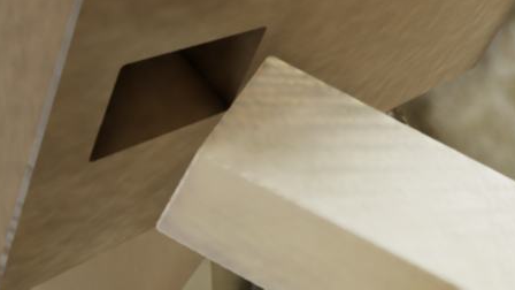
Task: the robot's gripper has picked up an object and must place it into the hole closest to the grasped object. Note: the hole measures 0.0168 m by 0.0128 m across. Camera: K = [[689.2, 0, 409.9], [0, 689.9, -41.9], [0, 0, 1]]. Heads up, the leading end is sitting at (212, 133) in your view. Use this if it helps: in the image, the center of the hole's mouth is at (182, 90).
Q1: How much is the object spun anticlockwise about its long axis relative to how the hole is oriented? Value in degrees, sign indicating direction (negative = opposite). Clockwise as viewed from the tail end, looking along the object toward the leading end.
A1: -1.1
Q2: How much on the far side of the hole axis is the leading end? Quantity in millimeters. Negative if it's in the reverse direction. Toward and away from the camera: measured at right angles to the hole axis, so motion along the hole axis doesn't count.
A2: 0.2
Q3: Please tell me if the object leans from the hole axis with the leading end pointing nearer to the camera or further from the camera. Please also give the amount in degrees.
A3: 18.3° nearer
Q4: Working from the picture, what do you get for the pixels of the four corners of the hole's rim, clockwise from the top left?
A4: (121, 65), (268, 25), (229, 109), (87, 163)
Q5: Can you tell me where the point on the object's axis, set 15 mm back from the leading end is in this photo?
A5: (349, 207)
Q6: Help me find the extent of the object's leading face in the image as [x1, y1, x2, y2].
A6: [151, 49, 265, 229]
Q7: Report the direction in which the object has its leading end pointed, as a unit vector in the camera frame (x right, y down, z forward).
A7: [-0.87, -0.48, -0.01]
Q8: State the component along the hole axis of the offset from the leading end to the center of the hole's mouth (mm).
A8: 5.5
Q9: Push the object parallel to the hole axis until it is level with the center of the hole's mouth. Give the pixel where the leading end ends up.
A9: (180, 93)
